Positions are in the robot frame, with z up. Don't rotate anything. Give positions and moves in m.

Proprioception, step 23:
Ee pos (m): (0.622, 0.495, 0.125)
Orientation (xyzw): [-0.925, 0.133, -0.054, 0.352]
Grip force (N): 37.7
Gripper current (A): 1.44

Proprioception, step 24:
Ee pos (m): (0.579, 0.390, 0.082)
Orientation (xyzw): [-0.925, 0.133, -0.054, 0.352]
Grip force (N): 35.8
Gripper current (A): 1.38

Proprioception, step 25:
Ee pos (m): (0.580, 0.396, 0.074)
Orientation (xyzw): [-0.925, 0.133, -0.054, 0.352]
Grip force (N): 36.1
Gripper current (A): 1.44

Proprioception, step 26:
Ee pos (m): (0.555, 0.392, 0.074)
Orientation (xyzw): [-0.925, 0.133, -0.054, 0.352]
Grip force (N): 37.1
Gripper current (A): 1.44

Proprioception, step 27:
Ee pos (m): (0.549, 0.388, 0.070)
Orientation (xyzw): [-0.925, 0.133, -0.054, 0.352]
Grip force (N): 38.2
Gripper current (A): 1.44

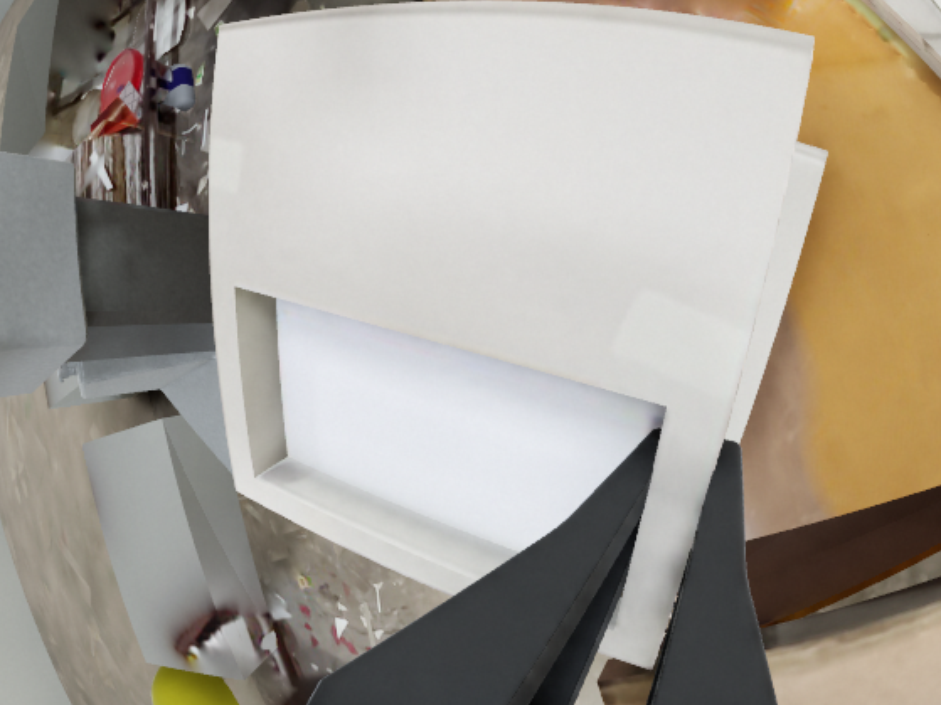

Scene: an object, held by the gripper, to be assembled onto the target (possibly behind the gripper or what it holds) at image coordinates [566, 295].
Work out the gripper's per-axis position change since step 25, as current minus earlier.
(-0.031, -0.008, -0.004)
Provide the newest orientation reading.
[-0.925, 0.133, -0.054, 0.352]
